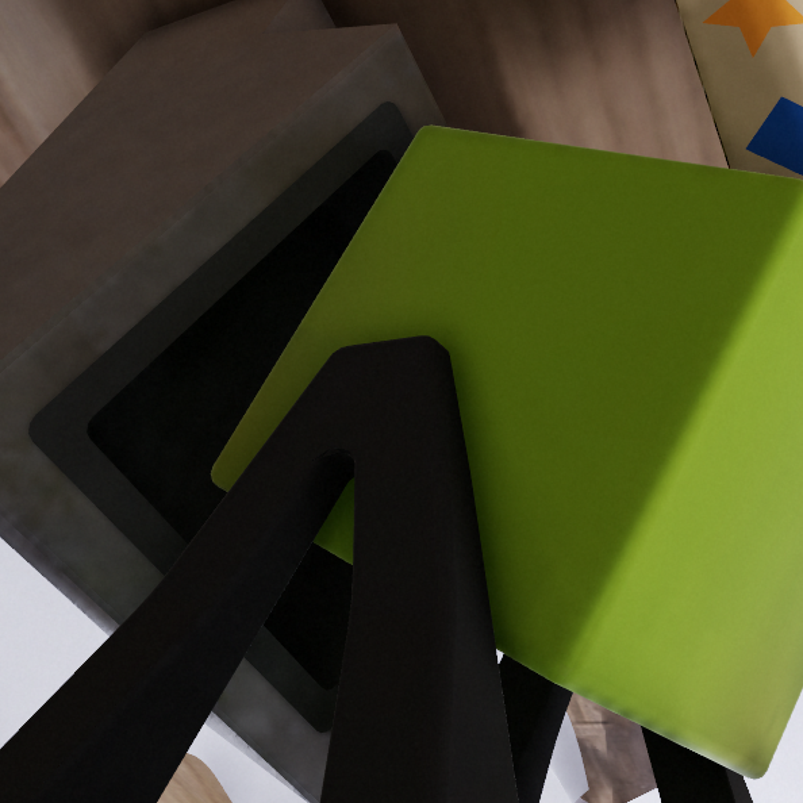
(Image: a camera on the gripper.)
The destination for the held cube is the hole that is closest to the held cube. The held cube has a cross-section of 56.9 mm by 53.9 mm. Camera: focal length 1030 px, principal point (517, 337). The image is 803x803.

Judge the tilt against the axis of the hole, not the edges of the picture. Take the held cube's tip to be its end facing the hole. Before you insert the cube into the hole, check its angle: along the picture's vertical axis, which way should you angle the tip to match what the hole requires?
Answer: Down
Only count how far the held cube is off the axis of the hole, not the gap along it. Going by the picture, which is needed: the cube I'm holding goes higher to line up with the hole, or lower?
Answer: lower
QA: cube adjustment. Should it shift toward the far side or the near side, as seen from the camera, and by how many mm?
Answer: Near side, 5 mm
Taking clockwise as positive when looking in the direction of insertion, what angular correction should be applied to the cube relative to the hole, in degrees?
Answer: 18°
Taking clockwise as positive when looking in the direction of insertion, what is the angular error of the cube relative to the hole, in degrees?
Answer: -18°
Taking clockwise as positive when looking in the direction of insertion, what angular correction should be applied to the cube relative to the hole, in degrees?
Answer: 18°
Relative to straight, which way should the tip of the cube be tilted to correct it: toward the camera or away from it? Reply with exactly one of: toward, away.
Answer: away
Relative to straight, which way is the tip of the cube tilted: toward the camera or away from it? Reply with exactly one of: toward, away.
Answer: toward
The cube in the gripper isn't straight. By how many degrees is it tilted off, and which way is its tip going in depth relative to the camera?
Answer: 3°, tip toward the camera
